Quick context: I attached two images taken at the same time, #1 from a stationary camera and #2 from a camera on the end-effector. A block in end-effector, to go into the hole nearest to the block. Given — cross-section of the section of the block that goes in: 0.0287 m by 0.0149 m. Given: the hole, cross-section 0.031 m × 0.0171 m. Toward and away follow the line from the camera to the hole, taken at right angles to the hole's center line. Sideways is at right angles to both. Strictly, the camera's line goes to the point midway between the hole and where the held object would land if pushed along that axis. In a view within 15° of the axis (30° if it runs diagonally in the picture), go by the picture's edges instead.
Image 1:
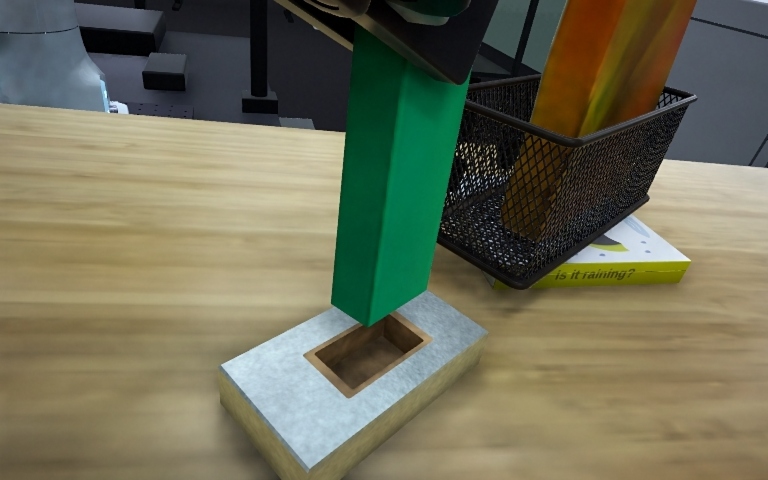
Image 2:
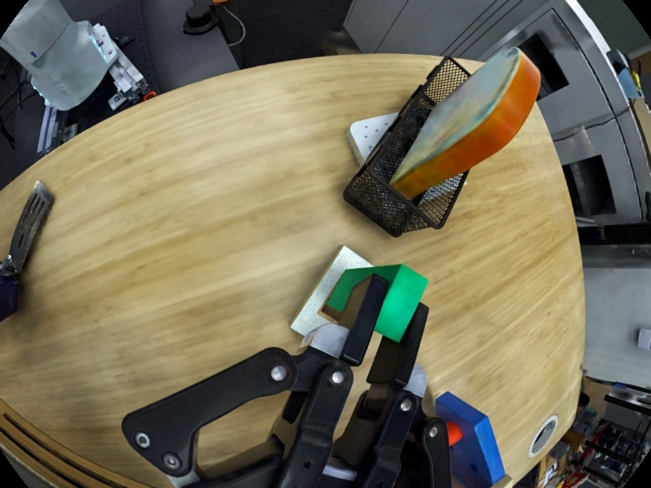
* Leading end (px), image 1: x=380, y=297
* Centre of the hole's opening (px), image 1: x=371, y=346
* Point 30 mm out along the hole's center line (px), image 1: x=384, y=268
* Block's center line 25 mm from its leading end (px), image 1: x=391, y=224
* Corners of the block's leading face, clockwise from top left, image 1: x=329, y=304, x=391, y=270, x=427, y=290, x=367, y=329
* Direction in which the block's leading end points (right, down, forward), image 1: [-0.13, 0.87, 0.48]
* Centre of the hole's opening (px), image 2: x=340, y=300
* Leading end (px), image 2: x=344, y=291
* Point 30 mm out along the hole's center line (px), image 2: x=352, y=306
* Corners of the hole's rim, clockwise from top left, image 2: x=342, y=277, x=359, y=288, x=338, y=322, x=320, y=311
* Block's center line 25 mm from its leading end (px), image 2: x=354, y=293
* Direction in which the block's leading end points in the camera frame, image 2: [-0.19, 0.12, 0.98]
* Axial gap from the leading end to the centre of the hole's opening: 13.1 mm
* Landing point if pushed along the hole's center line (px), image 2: x=339, y=289
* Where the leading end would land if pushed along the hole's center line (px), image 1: x=375, y=328
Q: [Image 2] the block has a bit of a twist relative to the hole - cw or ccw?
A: ccw
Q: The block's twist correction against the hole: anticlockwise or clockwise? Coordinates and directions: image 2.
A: The twist correction is clockwise.
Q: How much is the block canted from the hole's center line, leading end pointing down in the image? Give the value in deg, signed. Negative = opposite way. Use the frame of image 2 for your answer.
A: 3
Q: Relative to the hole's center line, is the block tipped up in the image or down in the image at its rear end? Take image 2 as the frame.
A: Up
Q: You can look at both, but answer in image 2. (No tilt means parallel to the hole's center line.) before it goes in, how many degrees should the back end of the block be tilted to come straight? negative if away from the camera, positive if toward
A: -3°
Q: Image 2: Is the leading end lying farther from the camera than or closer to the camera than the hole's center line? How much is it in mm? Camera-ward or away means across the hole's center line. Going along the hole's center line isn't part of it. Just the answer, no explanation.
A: 4.3 mm closer
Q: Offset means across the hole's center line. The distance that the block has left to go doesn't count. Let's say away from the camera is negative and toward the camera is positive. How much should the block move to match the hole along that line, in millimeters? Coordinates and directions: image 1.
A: +8.4 mm
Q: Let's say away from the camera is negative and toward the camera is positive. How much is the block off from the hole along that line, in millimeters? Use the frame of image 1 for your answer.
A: -8.4 mm
